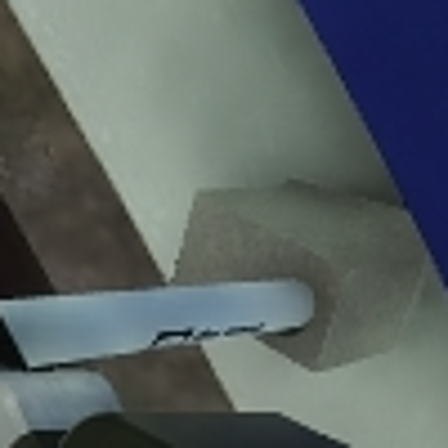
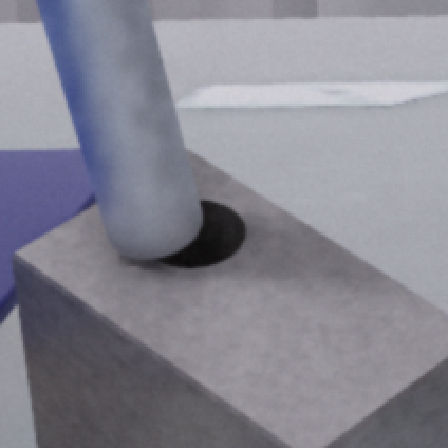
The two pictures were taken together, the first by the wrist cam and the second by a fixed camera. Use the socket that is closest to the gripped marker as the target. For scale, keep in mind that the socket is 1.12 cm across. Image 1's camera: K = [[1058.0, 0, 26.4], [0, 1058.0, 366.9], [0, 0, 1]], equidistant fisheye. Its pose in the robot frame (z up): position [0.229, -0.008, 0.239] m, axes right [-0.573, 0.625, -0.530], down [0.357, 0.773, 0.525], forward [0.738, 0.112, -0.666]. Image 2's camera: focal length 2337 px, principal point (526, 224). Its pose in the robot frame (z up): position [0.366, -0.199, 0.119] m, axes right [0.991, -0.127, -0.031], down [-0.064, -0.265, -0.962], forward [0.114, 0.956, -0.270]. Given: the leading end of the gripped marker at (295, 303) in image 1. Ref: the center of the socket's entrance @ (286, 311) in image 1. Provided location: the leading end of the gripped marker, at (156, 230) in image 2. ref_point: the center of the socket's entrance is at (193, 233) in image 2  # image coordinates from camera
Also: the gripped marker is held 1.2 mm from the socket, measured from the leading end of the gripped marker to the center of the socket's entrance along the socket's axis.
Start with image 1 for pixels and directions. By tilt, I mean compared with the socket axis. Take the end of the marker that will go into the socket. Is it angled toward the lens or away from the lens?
Away from the lens
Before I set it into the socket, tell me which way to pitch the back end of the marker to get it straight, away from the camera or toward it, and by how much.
Away from the camera by 8°
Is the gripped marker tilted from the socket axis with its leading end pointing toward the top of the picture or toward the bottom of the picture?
down
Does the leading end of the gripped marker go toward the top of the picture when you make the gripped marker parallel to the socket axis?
yes
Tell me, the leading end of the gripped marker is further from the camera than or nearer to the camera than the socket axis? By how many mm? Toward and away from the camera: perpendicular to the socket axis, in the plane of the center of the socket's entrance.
nearer, 3.5 mm
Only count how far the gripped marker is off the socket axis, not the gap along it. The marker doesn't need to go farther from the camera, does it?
Yes, it does.
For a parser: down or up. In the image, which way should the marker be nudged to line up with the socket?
down
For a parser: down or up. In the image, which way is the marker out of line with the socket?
up
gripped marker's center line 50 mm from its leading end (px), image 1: (166, 317)
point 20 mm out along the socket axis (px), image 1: (230, 323)
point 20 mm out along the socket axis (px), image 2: (182, 82)
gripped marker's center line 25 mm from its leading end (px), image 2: (103, 42)
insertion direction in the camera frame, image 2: [-0.04, 0.77, 0.64]
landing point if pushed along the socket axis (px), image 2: (157, 239)
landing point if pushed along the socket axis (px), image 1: (298, 302)
